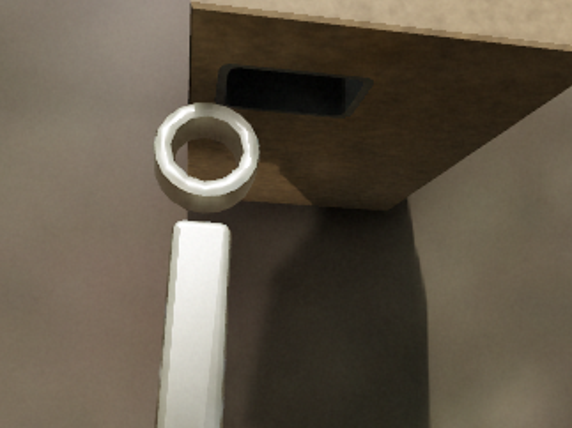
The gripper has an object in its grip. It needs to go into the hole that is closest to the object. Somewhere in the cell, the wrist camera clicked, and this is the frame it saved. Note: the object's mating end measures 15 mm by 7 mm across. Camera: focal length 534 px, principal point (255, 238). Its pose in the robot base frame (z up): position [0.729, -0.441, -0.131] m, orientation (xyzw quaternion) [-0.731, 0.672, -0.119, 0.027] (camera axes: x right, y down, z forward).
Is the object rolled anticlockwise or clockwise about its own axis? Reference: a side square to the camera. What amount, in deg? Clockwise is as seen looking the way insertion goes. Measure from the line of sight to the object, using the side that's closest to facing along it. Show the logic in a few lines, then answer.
Across its leading end, its midline runs from (178, 109) to (239, 115)
Square to the camera, that would run from (178, 110) to (239, 115)
So it's rolled about 1° clockwise
Answer: clockwise, 1°

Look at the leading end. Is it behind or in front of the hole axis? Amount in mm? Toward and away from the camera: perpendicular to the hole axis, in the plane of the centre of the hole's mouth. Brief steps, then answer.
Leading end at (209, 112), hole at (290, 93)
Gap along the axis ≈ 5.6 mm
Pushed straight in, it lands at (211, 78)
Its miss has a component of 11.7 px toward the viewer
Scale that way ≈ 3.16 px/mm
Offset = 11.7 / 3.16 = 3.7 mm
Answer: in front, 3.7 mm

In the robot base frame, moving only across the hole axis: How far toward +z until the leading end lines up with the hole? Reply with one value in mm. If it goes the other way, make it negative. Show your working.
Move to the right ≈ 12.2 mm, along [0.03, -0.99, 0.11]
Move away from the viewer ≈ 3.7 mm, along [0.00, -0.11, -0.99]
z: 12.2 × 0.11 + 3.7 × -0.99 = -2.3 mm
Answer: -2.3

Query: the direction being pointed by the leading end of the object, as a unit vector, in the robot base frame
[0.99, 0.02, -0.11]

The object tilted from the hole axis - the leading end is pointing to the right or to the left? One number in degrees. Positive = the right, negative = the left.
0

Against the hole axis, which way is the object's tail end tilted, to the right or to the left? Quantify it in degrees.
0°

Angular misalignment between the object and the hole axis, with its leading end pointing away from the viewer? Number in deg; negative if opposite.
6

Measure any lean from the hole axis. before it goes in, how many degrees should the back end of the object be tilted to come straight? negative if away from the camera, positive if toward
-6°

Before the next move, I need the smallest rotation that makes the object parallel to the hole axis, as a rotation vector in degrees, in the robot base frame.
[0, -6, 1]

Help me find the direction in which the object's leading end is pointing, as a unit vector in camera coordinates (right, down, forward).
[0.03, -0.95, 0.32]

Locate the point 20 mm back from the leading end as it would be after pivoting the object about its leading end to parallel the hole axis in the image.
(201, 245)

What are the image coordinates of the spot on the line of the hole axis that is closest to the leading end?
(289, 126)
